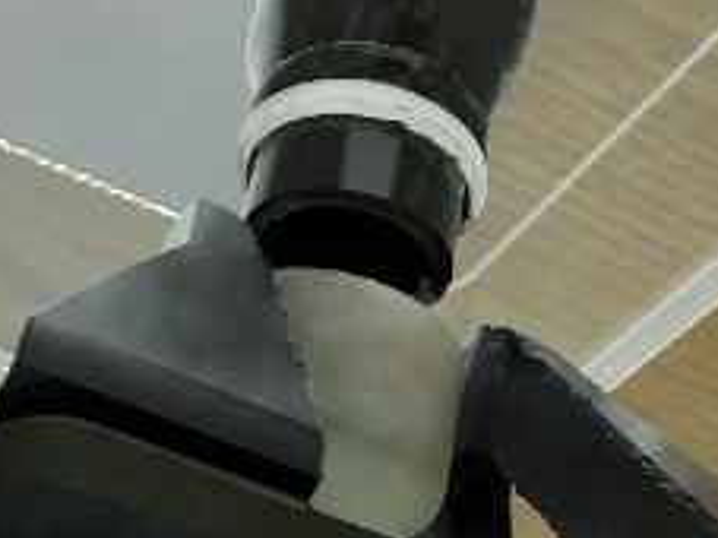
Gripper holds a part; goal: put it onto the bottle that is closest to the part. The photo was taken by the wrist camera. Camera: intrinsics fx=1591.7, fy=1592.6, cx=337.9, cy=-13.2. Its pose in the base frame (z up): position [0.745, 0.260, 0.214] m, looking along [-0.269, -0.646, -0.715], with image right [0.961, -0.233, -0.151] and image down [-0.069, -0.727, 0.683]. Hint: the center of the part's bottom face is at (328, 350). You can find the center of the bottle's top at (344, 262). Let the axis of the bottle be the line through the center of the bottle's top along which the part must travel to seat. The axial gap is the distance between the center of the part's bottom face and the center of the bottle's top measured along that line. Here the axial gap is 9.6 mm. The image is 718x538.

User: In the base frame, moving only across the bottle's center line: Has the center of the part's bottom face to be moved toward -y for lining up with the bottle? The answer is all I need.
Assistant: No
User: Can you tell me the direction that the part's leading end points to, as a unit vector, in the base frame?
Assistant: [0.01, -0.01, -1.00]
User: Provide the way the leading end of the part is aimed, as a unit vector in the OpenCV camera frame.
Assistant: [0.16, -0.68, 0.72]
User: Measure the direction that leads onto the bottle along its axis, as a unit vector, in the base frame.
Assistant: [0.00, 0.00, -1.00]
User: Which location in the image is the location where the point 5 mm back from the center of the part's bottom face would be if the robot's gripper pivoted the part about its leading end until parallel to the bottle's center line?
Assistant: (321, 390)
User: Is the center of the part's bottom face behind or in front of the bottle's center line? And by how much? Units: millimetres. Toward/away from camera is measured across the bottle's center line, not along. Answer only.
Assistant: Behind, 2.9 mm
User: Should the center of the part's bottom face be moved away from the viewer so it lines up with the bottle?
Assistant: No
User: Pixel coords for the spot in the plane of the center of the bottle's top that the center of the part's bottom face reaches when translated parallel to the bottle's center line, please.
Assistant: (342, 278)
